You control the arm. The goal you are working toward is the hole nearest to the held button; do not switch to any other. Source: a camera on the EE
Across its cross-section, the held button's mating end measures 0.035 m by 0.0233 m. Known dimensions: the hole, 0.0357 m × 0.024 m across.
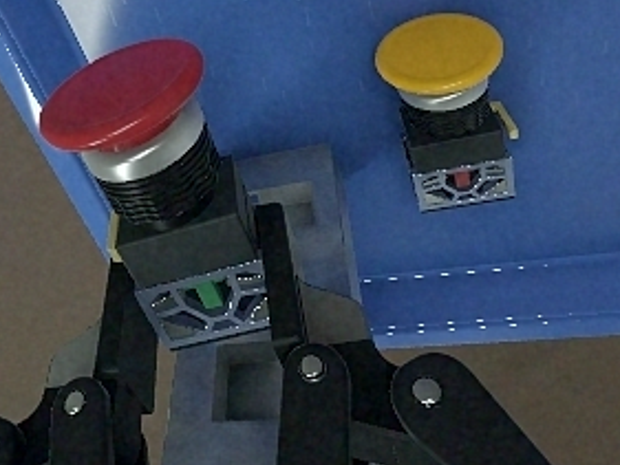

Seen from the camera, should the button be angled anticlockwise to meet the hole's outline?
No
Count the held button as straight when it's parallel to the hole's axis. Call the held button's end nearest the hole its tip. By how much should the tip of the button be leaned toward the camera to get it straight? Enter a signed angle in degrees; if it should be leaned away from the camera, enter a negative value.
-3°
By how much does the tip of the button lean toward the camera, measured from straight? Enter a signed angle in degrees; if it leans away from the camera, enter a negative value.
3°
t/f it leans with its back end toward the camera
false
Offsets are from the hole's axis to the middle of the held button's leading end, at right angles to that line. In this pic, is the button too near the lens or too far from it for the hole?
Too far
